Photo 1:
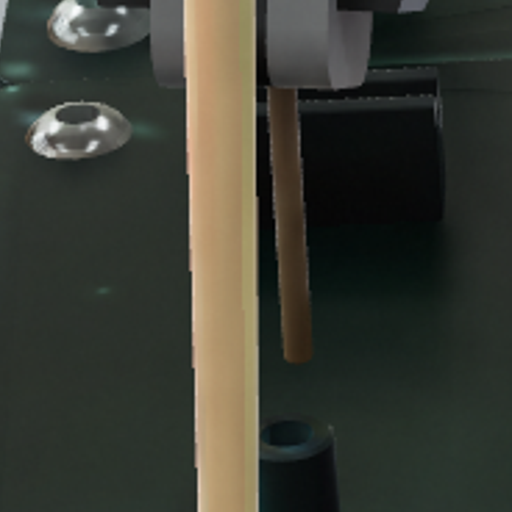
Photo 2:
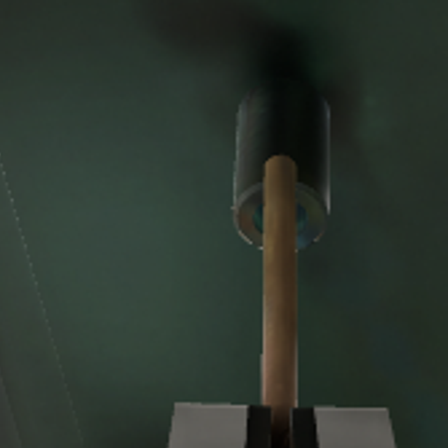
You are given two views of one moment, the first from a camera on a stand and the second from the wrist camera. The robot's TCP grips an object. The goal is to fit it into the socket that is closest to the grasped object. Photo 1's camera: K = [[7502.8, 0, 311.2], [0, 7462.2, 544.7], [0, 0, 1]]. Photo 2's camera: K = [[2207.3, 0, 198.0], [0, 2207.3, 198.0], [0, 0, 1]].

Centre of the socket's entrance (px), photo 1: (287,433)
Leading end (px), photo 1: (298,358)
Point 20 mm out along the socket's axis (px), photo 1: (268,225)
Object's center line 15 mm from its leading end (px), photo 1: (288,203)
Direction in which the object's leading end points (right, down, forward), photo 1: [0.05, 0.86, 0.50]
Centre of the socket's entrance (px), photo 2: (280,219)
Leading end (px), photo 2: (280,165)
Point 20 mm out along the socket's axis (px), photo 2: (275,391)
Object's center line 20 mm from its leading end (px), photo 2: (279,340)
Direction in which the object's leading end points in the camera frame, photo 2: [0.03, -0.65, 0.76]
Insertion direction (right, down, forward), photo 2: [0.05, -0.65, 0.76]
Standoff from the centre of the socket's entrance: 2.9 mm
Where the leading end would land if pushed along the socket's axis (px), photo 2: (281,142)
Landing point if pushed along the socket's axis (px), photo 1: (301,387)
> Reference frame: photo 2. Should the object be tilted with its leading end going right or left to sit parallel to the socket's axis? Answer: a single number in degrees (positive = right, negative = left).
+1
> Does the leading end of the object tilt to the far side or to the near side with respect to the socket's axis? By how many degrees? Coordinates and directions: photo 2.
0 degrees
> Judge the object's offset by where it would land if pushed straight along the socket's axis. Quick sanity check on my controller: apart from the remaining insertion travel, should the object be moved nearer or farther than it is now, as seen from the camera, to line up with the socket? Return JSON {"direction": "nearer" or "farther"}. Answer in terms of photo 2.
{"direction": "farther"}
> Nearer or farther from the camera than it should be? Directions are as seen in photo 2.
nearer
